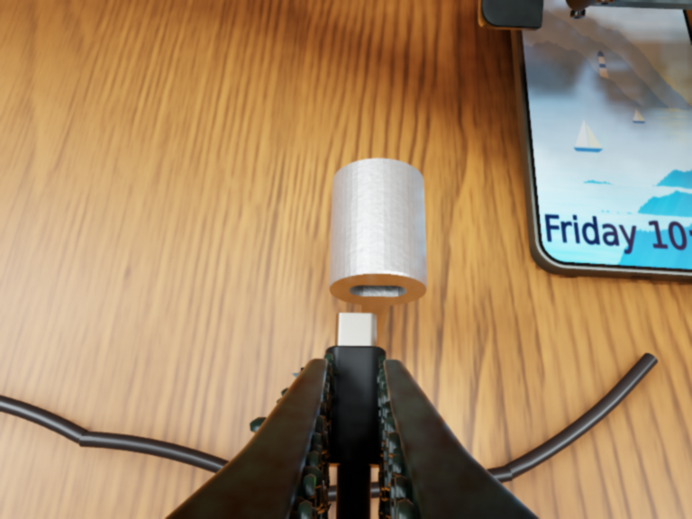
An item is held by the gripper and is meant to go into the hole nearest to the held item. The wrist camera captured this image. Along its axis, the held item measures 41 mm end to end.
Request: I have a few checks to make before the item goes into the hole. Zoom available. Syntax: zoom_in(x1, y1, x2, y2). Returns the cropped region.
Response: zoom_in(120, 129, 510, 519)
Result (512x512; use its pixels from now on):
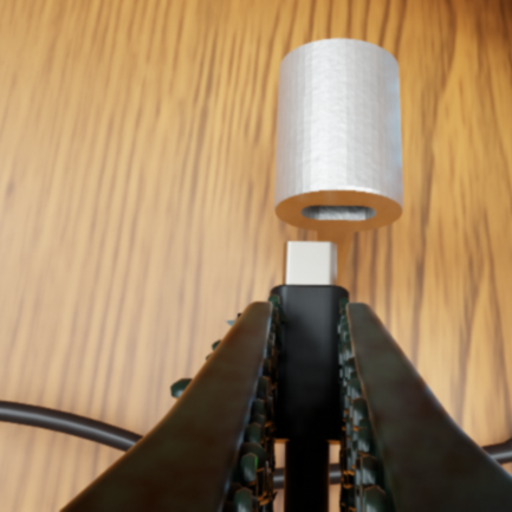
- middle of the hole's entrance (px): (338, 212)
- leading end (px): (310, 244)
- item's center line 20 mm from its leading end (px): (308, 375)
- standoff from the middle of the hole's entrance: 7.8 mm
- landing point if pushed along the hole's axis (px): (311, 197)
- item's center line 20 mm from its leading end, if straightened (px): (307, 376)

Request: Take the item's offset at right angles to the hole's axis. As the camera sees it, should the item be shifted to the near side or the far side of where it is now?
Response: the far side

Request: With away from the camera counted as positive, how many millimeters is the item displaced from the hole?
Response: -7.3 mm

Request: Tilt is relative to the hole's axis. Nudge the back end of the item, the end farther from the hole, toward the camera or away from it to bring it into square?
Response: Away from it

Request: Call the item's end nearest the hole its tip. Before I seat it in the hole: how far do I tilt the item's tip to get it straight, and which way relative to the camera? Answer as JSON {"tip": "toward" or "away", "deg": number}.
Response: {"tip": "toward", "deg": 4}

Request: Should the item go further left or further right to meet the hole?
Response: right

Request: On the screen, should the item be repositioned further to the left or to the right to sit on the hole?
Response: It should be repositioned further to the right.
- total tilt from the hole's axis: 4°
